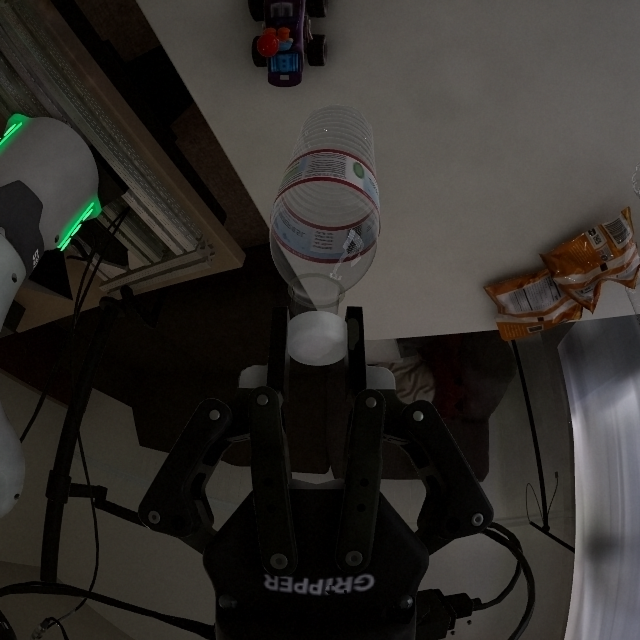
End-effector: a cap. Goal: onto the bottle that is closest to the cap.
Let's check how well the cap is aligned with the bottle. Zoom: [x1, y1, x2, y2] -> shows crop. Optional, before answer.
[260, 260, 360, 360]
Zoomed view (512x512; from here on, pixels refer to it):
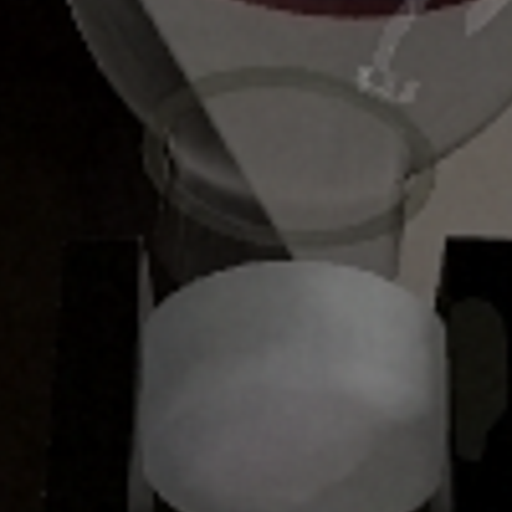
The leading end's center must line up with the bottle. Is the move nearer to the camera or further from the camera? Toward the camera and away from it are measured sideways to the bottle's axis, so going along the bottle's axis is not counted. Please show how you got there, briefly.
Leading end at [295, 358], bottle at [276, 256]
Gap along the axis ≈ 8.8 mm
Pushed straight on, it lands at [305, 275]
Its miss has a component of 16.2 px further from the camera
Scale that way ≈ 5.92 px/mm
Offset = 16.2 / 5.92 = 2.7 mm
=> nearer
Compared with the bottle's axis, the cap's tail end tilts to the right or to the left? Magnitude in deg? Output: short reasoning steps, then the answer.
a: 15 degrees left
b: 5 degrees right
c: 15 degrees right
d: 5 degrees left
Leading end at [295, 358]
10 mm back along its center line: [293, 452]
If it were straight, that would be at [283, 458]
The difference has a component of 9.1 px to the right
At about 11.61 px/mm, that's 9.1 / 11.61 = 0.8 mm
Its tail end leans asin(0.8 / 10) = 5° that way, so its leading end points to the left
=> b
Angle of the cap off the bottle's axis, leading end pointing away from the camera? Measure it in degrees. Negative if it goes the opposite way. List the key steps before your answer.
Leading end at [295, 358]
10 mm back along its center line: [293, 452]
If it were straight, that would be at [283, 458]
The difference has a component of 6.0 px nearer to the camera
At about 5.13 px/mm, that's 6.0 / 5.13 = 1.2 mm
Its tail end leans asin(1.2 / 10) = 7° that way, so its leading end points further from the camera
=> +7
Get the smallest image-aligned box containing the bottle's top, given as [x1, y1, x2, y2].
[153, 184, 399, 320]
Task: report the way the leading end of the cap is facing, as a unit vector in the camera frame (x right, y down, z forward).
[0.01, -0.79, 0.61]
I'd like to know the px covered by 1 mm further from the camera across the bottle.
6.0
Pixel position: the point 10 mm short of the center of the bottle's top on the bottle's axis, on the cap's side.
[264, 351]
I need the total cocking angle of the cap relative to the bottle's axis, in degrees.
8
